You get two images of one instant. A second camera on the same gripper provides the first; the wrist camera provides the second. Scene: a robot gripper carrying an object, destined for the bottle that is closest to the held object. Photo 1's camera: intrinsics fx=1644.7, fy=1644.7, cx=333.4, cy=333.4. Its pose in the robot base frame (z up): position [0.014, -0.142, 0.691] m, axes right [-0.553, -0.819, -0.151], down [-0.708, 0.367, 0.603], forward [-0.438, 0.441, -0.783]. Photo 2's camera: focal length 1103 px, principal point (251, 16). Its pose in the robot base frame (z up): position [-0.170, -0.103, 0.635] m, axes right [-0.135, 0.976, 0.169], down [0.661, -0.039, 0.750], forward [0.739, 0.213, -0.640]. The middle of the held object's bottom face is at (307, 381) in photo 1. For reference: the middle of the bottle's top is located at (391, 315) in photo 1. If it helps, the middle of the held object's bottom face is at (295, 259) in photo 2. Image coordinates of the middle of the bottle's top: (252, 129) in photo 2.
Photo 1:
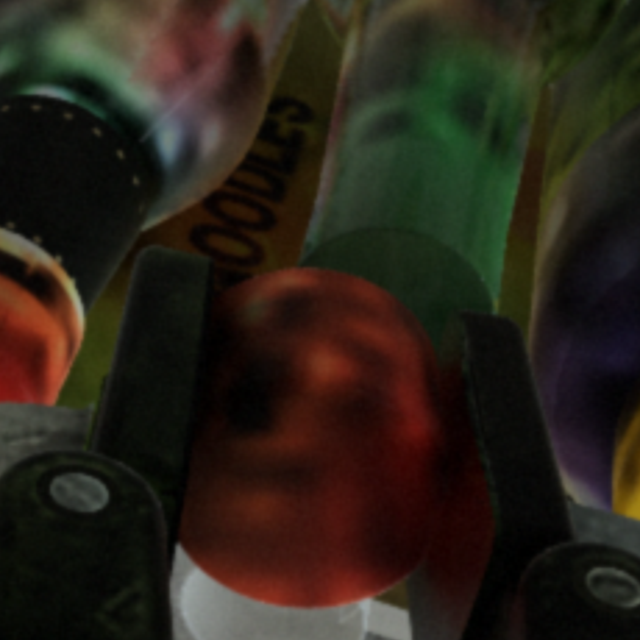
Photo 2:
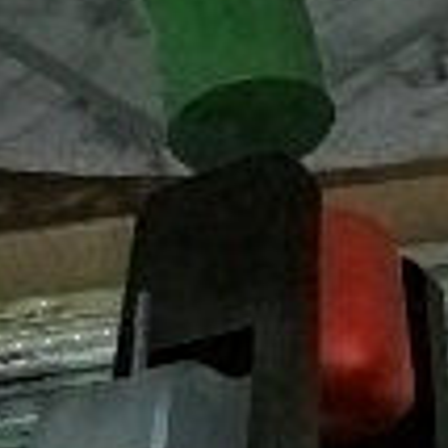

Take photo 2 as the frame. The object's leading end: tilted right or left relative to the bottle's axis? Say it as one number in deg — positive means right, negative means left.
9

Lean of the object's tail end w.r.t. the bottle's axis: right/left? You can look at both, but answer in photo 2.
Left

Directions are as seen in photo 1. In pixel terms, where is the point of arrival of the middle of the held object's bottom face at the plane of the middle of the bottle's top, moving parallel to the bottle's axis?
(332, 287)

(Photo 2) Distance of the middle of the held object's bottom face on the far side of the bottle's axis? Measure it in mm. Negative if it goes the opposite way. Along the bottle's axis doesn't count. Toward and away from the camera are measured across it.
6.4

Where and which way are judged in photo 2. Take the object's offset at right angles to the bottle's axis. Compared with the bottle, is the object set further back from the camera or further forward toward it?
Further back

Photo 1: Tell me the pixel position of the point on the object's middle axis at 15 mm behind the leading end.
(305, 479)

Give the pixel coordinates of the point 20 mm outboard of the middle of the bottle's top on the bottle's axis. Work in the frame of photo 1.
(364, 444)

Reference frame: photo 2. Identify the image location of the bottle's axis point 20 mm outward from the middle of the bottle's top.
(282, 275)

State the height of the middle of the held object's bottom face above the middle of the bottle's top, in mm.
15.0 mm

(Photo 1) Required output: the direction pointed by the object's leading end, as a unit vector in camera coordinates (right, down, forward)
[0.00, -0.54, 0.84]

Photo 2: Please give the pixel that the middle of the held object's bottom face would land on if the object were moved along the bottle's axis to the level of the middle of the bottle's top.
(272, 154)

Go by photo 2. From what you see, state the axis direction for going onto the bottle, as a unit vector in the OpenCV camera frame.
[-0.17, -0.75, 0.64]

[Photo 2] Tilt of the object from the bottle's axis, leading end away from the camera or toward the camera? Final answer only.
Away

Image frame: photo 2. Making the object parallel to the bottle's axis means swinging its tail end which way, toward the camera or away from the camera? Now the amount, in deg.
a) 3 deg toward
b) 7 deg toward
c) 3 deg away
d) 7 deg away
c
